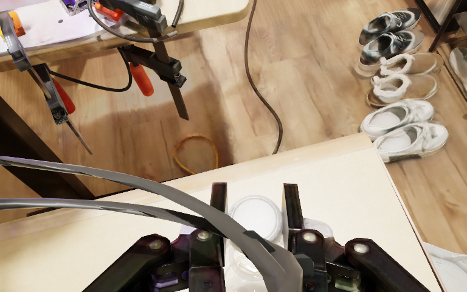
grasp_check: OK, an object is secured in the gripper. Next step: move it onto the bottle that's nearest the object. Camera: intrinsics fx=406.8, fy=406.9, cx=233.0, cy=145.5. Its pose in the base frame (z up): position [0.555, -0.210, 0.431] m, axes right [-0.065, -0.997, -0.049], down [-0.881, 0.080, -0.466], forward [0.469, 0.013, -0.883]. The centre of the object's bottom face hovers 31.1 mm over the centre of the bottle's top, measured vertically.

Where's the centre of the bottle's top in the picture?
(255, 249)

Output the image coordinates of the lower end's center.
(254, 226)

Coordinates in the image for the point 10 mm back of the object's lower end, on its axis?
(254, 220)

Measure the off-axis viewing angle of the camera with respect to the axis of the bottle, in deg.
14

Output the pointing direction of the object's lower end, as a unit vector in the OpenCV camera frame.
[0.03, 0.45, 0.89]

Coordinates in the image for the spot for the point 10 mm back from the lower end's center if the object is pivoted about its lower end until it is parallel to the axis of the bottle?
(254, 219)

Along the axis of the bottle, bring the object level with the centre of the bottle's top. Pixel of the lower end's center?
(254, 241)

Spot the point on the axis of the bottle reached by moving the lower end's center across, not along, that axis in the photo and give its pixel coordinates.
(255, 233)

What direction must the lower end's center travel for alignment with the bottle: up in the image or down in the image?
down

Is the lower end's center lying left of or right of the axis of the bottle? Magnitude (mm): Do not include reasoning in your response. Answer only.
0.5 mm left

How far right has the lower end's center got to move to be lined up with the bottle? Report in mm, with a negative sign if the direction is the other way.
+0.5

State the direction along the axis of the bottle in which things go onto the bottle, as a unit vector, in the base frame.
[0.00, 0.00, -1.00]

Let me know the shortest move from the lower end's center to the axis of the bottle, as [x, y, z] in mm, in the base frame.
[-4.1, -0.2, 0.0]

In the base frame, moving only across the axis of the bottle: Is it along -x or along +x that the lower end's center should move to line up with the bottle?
-x

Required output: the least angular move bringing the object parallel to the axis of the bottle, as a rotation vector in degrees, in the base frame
[-1, 1, 0]
